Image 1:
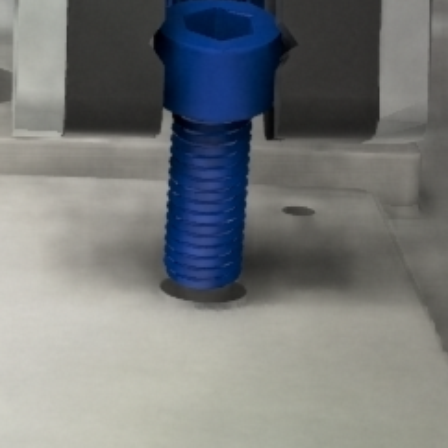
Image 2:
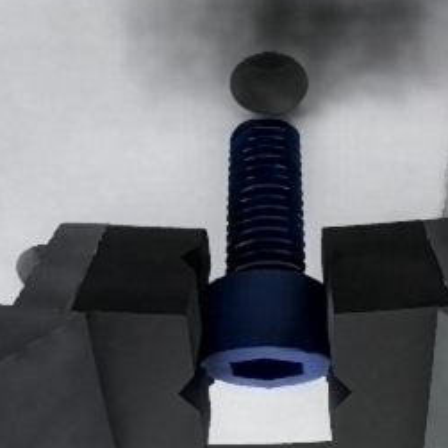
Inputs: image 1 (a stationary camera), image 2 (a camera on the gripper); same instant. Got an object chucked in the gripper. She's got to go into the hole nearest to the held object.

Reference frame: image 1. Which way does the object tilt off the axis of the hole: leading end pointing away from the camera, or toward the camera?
away
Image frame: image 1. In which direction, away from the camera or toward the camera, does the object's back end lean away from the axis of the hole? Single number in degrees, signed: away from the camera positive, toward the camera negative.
-11
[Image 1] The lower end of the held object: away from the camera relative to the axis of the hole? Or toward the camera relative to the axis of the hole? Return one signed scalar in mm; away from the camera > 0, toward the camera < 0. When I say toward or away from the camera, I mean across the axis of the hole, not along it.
-4.8
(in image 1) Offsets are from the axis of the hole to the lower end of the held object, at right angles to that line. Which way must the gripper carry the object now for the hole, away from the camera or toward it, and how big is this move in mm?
Away from the camera, 4.8 mm.
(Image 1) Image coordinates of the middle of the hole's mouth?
[203, 287]
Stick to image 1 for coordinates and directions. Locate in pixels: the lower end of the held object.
[202, 269]
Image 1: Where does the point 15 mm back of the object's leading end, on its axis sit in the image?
[210, 141]
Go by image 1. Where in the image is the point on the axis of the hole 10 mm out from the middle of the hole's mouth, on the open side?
[209, 197]
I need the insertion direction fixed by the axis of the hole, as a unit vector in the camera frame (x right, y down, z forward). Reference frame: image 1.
[-0.04, 0.96, 0.28]
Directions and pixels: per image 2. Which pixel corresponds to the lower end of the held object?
[265, 136]
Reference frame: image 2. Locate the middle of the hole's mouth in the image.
[269, 84]
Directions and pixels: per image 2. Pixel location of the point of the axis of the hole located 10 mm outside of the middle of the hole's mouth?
[270, 142]
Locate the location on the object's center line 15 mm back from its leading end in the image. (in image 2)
[265, 250]
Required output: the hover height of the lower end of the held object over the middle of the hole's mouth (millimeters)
3.6
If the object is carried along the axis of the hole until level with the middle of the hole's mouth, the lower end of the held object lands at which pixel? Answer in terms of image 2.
[264, 116]
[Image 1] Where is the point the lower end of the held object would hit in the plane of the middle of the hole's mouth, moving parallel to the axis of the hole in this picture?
[200, 302]
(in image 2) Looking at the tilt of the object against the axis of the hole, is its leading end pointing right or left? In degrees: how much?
1° right
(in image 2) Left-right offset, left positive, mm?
0.6 mm
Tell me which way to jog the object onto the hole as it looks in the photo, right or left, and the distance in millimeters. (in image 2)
Right, 0.6 millimeters
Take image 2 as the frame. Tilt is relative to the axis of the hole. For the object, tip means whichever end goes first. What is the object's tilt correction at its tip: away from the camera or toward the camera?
The tip needs 11° away from the camera.
